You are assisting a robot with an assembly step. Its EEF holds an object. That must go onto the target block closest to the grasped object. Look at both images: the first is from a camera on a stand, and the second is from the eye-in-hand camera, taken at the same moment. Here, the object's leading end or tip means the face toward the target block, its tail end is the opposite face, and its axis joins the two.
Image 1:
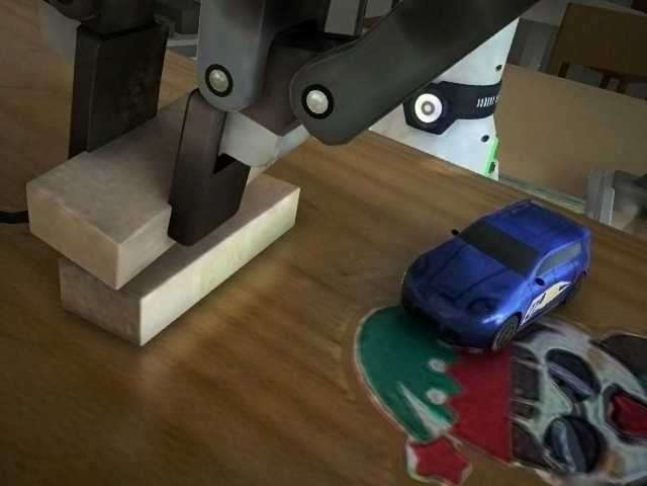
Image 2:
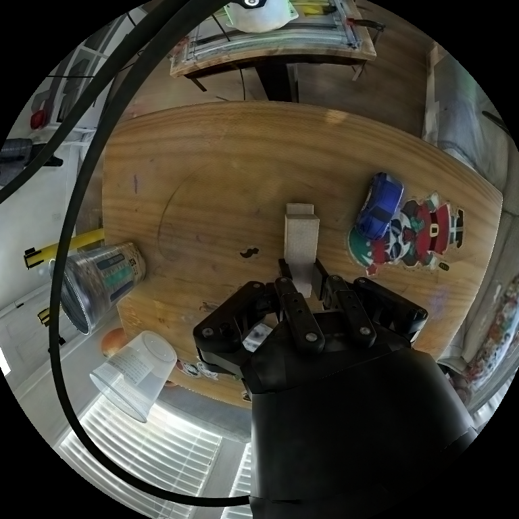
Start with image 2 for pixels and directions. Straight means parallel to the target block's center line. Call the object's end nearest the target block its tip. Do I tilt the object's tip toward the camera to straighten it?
No.
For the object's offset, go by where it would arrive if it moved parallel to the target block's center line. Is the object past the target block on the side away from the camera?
Yes
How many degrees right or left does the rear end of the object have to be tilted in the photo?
11° left.
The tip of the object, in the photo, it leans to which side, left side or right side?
left
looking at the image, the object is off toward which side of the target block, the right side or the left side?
the left side
